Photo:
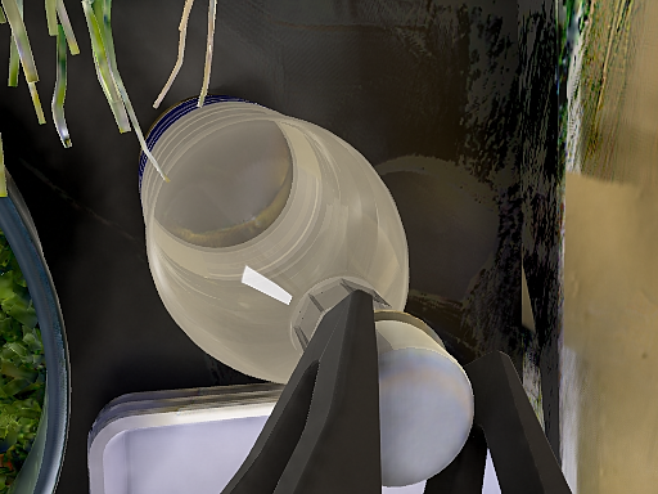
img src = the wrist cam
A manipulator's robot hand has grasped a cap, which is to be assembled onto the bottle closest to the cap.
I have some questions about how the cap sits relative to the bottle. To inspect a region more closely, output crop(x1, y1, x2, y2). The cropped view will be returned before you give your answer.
crop(250, 250, 490, 490)
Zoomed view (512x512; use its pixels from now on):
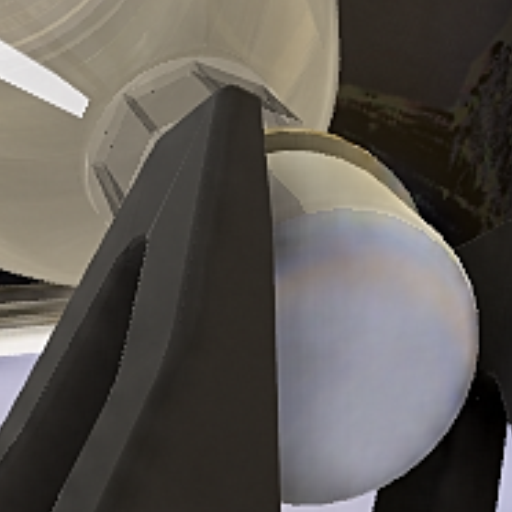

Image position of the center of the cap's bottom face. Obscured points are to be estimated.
(271, 282)

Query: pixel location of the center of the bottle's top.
(225, 200)

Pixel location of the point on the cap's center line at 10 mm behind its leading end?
(302, 324)

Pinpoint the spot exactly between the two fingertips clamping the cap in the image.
(358, 177)

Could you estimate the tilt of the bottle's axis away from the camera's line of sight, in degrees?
29

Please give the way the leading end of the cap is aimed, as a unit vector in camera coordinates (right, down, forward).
[-0.22, -0.21, 0.95]

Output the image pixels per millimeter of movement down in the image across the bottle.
7.9

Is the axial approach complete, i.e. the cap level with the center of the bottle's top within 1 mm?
no

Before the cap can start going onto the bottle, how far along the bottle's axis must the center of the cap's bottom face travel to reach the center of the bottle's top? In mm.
26.5 mm

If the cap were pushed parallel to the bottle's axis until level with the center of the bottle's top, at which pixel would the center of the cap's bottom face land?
(196, 186)

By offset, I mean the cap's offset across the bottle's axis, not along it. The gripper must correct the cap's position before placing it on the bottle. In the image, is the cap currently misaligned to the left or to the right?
To the left

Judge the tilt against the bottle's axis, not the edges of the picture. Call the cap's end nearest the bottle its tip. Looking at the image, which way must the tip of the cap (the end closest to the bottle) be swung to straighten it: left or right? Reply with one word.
left

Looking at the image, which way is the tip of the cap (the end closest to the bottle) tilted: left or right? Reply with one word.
right

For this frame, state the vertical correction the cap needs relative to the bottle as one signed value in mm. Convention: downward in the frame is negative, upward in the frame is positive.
-2.1 mm

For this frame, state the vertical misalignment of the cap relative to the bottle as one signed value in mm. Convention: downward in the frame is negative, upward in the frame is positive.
+2.1 mm

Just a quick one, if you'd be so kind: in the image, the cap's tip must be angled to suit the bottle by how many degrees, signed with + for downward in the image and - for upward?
-3°

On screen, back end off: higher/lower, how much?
Higher, 3°
